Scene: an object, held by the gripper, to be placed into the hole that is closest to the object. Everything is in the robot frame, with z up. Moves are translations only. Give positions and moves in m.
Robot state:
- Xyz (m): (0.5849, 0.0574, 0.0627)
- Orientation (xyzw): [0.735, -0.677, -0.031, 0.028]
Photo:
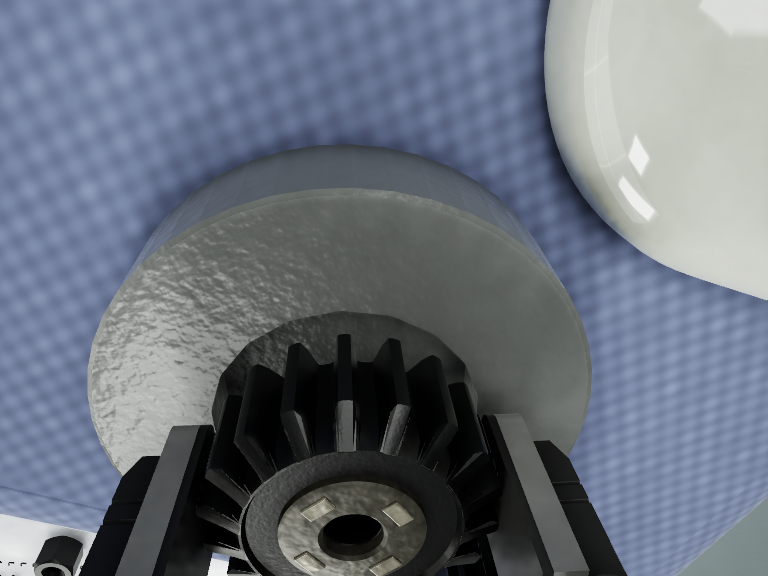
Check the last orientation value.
[0.735, -0.677, -0.031, 0.028]
